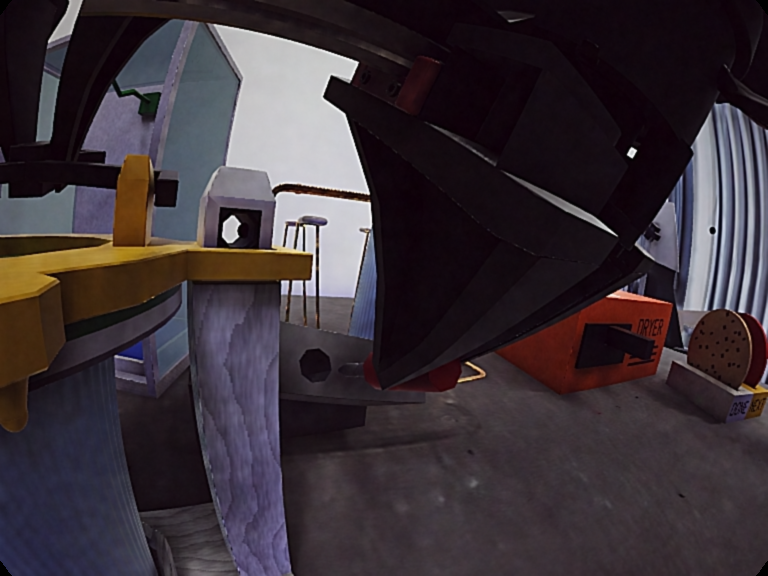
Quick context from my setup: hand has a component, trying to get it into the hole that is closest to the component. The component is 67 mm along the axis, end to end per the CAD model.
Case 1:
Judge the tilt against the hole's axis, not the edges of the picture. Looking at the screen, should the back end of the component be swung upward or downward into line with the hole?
upward
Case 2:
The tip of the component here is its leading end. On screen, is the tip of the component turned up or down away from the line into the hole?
up
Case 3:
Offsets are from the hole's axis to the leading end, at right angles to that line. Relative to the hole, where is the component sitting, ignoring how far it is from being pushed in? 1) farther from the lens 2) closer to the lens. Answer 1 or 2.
1
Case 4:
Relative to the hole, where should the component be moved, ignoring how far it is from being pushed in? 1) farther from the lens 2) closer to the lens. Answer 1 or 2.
2
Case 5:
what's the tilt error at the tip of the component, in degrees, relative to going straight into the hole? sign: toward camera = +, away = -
-3°
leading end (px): (340, 370)
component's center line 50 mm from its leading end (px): (409, 368)
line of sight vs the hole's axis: 25 degrees
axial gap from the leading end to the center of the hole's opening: 0.0026 m
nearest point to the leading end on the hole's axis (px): (318, 364)
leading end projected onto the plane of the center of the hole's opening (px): (337, 370)
